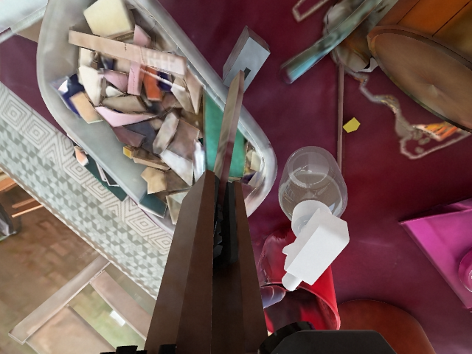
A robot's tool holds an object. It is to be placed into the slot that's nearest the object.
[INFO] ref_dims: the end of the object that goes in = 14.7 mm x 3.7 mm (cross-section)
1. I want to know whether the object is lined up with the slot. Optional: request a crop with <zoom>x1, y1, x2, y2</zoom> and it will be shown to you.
<zoom>200, 20, 300, 120</zoom>
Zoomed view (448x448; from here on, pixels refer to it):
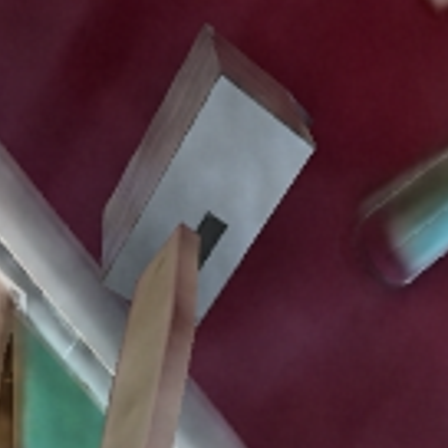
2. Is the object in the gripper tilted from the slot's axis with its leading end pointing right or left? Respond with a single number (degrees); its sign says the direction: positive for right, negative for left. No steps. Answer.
9
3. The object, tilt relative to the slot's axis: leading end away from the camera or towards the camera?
Towards
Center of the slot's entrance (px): (193, 258)
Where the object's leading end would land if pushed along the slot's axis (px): (165, 230)
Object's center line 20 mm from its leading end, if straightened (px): (172, 308)
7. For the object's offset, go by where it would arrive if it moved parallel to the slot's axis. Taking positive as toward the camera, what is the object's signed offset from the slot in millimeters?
+5.4 mm
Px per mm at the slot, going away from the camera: 5.9
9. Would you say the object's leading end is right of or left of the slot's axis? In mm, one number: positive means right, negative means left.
-4.2
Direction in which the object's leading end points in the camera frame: [0.11, -0.84, 0.53]
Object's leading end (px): (167, 257)
